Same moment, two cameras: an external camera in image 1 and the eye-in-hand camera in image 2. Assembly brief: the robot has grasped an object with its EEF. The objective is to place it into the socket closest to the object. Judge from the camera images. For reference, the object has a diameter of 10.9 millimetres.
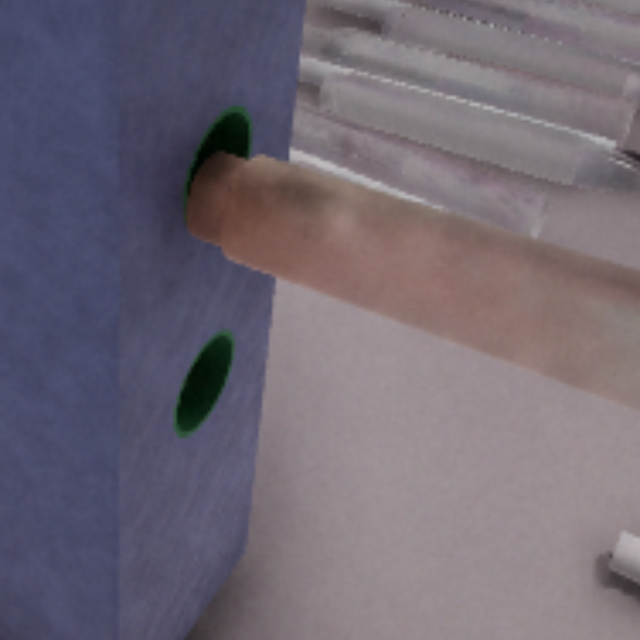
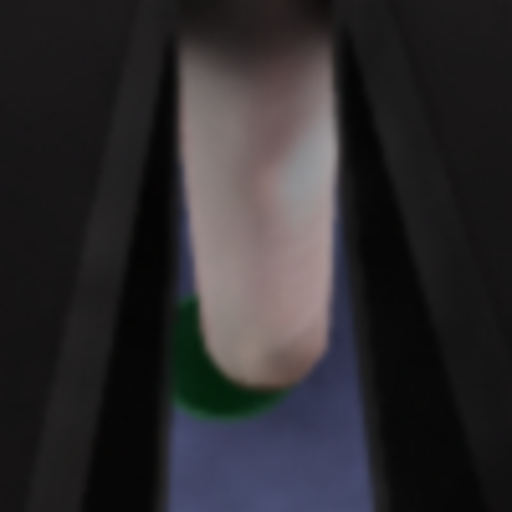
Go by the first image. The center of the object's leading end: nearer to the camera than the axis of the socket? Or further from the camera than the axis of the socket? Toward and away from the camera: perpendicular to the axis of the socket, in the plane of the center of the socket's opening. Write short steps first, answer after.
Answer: The first image: leading end at (210, 195), socket at (219, 170)
The second image: leading end at (266, 345), socket at (226, 353)
Let g be the gap along the axis, d the offset away from the first image's camera, and s the offset downward in the first image
s ≈ 2.7 mm
In the first image it looks 0.1 mm out along the axis: 0.91 g + 0.4 d - 0.01 s = 0.1
In the second image it looks 3.6 mm across the axis (right is positive): -0.64 d + 0.77 s = 3.6
Solving: g = 1.2 mm, d = -2.4 mm
So: nearer
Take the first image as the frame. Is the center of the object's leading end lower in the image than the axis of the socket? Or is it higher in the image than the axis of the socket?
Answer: lower
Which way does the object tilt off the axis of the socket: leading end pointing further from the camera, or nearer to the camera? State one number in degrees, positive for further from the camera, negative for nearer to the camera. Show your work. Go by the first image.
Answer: If it were straight, the object would be seen about 66° from end-on
It's seen about 63° from end-on
Its rear end leans 66 - 63 = 3° nearer to the camera, so its leading end points further from the camera
So: 3
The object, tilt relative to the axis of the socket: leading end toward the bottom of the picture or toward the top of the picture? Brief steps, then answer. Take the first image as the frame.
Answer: Leading end at (210, 195)
30 mm back along its center line: (503, 294)
If it were straight, that would be at (501, 310)
The difference has a component of 15.9 px toward the top of the picture
At about 11.49 px/mm, that's 15.9 / 11.49 = 1.4 mm
Its rear end leans asin(1.4 / 30) = 3° that way, so its leading end points toward the bottom of the picture
So: down
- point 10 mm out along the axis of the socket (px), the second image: (221, 307)
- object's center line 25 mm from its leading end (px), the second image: (262, 237)
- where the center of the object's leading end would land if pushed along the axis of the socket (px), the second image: (266, 351)
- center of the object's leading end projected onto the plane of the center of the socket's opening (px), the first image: (200, 191)
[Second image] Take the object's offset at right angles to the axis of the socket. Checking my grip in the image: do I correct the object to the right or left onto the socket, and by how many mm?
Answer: Left, 3.6 mm
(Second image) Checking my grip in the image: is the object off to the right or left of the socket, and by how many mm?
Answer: Right, 3.6 mm
